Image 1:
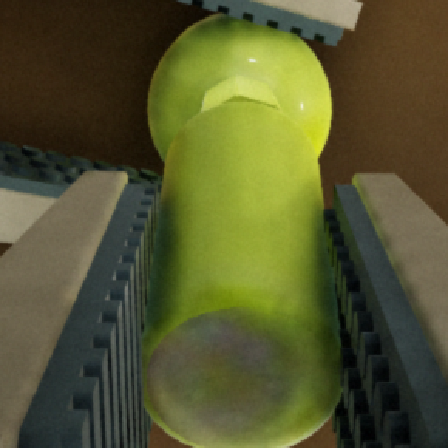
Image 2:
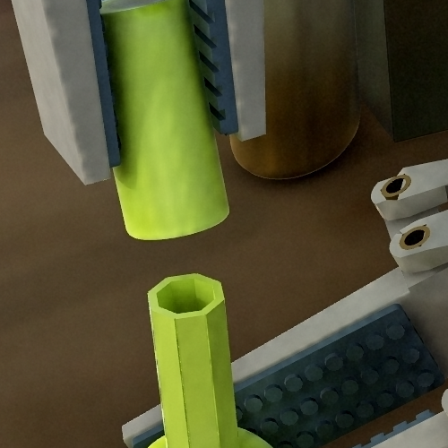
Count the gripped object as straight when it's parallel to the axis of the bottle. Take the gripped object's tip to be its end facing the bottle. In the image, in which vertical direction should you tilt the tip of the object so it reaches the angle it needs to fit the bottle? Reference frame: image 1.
Down
